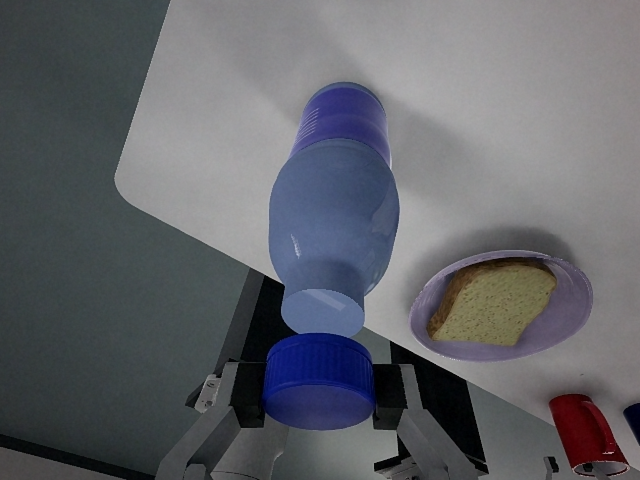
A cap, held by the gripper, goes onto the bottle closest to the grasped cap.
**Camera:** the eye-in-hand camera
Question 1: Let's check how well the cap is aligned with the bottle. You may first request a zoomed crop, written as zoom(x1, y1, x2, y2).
zoom(230, 220, 430, 420)
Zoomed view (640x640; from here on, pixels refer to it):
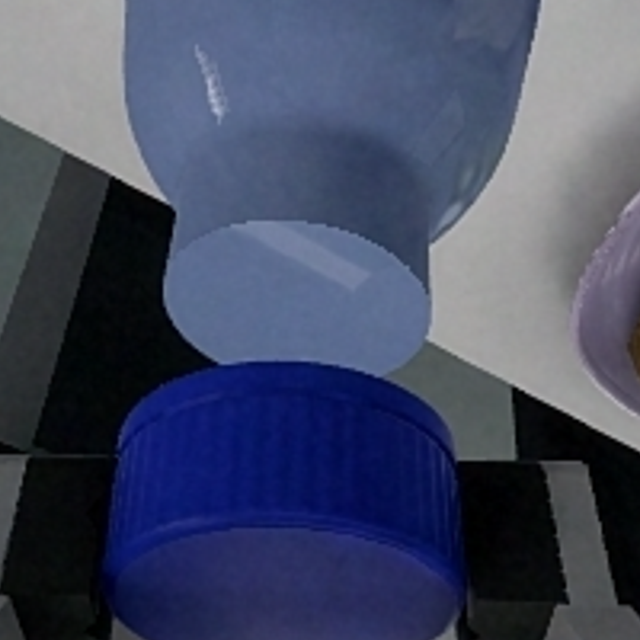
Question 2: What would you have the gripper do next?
Tilt the cap's tail end 4° left, pivoting on its leading end. Shift the cap 0.7 mm left and 6.7 mm closer to the camera. Then push it straight on.
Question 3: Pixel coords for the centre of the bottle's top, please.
(295, 311)
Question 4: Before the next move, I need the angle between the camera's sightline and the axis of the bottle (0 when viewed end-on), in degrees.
53
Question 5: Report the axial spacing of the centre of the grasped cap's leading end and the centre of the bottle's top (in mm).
16.2
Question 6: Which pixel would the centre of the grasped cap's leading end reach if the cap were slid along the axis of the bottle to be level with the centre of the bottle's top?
(297, 342)
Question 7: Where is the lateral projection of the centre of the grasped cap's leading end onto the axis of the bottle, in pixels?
(284, 424)
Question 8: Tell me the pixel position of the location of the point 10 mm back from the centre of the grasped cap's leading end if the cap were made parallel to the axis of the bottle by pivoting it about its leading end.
(278, 536)
